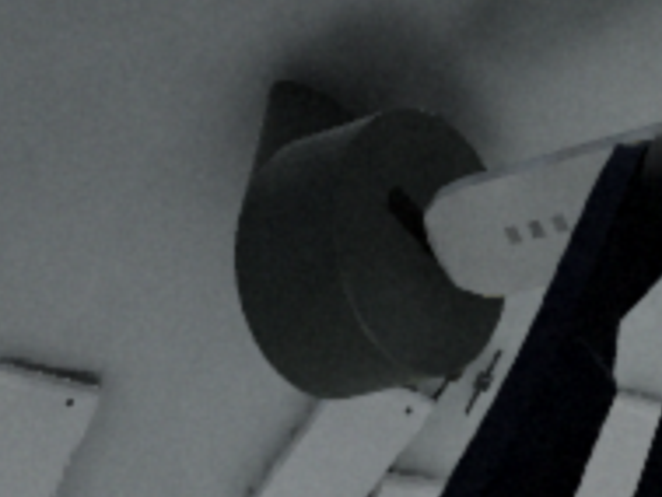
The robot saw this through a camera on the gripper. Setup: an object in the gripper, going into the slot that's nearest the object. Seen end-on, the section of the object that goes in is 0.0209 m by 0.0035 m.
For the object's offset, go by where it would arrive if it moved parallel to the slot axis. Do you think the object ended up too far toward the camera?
Yes
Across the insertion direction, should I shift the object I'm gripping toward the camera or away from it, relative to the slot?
I should shift it away from the camera.
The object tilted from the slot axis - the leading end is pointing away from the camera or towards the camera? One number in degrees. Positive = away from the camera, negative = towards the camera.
0
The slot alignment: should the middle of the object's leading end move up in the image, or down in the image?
Up
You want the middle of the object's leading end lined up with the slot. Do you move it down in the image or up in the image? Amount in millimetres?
Up, 2.2 mm
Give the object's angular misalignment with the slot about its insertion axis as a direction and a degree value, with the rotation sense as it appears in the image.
clockwise 20 deg
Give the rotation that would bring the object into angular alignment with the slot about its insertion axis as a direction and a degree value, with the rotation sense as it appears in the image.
anticlockwise 20 deg
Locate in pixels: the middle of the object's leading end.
[435, 249]
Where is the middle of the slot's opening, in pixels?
[429, 236]
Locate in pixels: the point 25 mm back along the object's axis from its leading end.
[561, 219]
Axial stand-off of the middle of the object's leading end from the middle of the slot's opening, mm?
4.6 mm
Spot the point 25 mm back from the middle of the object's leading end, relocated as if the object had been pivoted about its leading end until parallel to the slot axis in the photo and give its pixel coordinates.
[561, 214]
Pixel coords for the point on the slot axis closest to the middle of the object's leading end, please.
[450, 230]
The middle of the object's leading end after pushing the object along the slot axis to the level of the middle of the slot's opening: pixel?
[413, 255]
